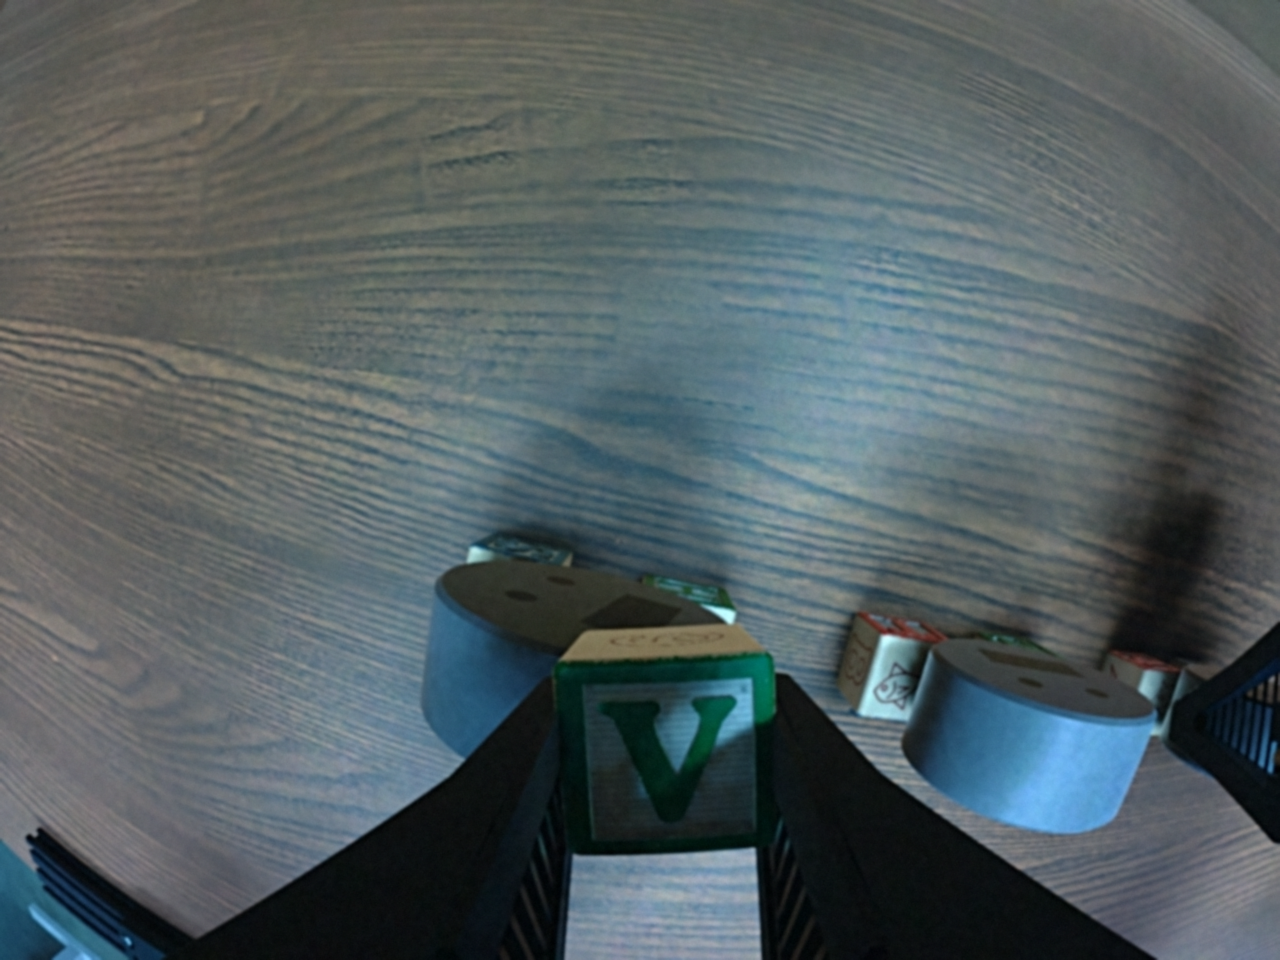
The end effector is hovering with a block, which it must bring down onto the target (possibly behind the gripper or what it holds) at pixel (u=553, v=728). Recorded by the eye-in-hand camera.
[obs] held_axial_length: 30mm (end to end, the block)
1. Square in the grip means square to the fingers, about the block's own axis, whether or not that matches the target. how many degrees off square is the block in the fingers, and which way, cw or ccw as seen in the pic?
2.1° ccw
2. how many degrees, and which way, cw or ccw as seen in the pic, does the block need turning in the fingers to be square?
2.1° cw
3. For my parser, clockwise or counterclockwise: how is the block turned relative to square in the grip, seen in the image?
counterclockwise
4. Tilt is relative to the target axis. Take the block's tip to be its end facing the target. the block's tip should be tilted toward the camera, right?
yes
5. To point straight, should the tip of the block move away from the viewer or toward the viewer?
toward
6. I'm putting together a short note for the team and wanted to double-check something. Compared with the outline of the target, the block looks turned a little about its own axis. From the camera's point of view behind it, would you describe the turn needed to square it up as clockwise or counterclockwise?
Clockwise
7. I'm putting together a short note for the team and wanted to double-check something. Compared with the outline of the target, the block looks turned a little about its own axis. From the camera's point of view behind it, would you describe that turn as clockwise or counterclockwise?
Counterclockwise
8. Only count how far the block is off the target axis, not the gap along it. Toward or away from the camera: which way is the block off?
Toward the camera
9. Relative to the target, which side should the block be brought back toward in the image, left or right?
Left
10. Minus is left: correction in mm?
-20 mm
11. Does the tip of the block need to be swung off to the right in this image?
No.
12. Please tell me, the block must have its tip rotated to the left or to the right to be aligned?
To the left.
